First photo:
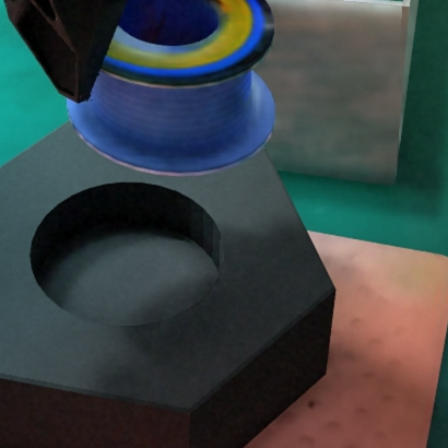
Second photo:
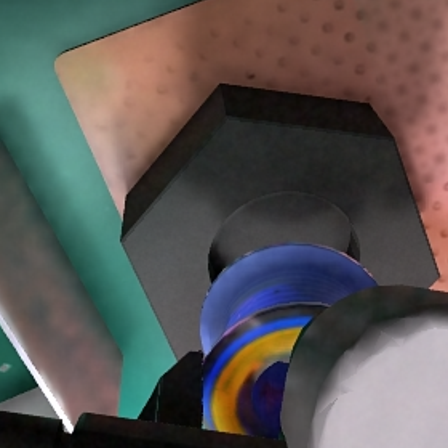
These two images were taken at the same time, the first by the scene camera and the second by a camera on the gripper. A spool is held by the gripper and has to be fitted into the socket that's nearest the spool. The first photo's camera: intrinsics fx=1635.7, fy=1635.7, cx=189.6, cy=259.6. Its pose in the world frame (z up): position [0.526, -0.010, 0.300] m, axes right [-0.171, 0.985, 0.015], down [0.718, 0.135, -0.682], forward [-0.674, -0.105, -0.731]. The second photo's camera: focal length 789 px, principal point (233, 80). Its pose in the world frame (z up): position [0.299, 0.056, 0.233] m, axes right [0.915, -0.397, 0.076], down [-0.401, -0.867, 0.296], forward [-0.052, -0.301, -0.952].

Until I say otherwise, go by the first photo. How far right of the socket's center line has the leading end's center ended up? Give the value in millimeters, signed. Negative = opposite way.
+10
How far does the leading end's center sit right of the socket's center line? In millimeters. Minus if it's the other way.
+10
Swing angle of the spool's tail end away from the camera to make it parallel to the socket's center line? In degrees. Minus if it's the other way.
-5
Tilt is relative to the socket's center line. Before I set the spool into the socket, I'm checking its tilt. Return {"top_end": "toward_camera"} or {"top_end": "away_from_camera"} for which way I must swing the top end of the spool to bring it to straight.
{"top_end": "toward_camera"}
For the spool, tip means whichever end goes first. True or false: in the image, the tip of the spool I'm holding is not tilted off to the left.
False
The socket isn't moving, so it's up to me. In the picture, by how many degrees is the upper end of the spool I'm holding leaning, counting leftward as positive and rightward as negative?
-4°
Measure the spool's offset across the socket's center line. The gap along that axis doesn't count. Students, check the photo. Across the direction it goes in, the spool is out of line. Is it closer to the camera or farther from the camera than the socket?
Closer
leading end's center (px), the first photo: (171, 109)
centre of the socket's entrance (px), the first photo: (127, 250)
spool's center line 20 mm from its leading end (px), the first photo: (179, 26)
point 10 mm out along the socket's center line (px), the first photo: (126, 219)
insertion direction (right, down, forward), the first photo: [-0.02, 0.68, 0.73]
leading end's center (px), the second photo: (293, 324)
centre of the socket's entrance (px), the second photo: (284, 260)
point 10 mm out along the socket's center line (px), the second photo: (289, 279)
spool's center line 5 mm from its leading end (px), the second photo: (294, 337)
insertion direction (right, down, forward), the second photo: [-0.08, -0.30, 0.95]
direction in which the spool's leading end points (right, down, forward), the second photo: [0.04, -0.29, 0.96]
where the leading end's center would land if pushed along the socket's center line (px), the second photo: (271, 233)
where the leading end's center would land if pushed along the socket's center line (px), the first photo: (169, 256)
